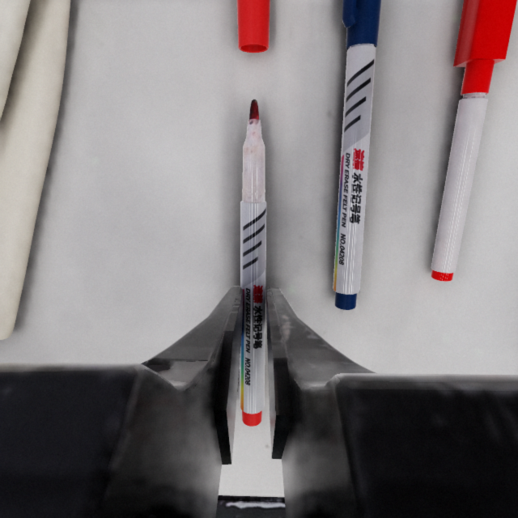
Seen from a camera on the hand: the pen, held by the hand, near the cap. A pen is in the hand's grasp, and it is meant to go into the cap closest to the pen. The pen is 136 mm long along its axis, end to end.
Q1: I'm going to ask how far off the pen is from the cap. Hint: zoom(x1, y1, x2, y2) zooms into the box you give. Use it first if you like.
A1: zoom(130, 0, 330, 200)
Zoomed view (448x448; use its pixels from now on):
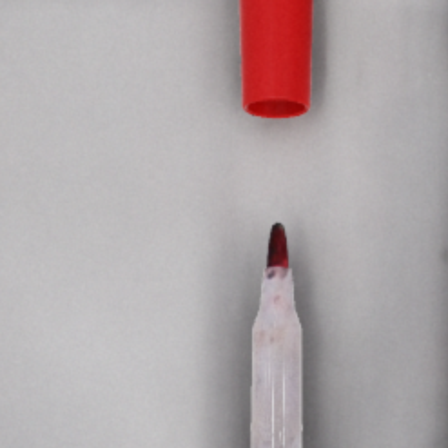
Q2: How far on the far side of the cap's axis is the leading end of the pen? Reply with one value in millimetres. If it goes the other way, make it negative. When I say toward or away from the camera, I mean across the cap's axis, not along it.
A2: -4.3
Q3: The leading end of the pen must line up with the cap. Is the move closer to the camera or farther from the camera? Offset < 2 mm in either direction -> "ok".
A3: farther
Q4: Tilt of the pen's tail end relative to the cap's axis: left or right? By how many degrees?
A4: left, 1°
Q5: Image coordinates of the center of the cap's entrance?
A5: [276, 109]
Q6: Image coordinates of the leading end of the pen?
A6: [277, 222]
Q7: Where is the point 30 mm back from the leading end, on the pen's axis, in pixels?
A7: [276, 414]
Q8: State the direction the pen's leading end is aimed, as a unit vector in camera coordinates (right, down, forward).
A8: [0.01, -0.96, -0.26]
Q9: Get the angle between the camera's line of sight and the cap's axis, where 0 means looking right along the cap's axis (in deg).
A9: 76°
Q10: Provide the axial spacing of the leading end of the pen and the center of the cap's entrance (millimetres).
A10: 17.1 mm
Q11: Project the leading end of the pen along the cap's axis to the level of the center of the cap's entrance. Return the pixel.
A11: [277, 101]
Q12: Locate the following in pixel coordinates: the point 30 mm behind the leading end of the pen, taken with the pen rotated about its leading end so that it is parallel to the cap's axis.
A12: [278, 413]
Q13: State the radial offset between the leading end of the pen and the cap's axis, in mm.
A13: 4.3 mm
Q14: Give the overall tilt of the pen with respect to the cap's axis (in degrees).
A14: 2°
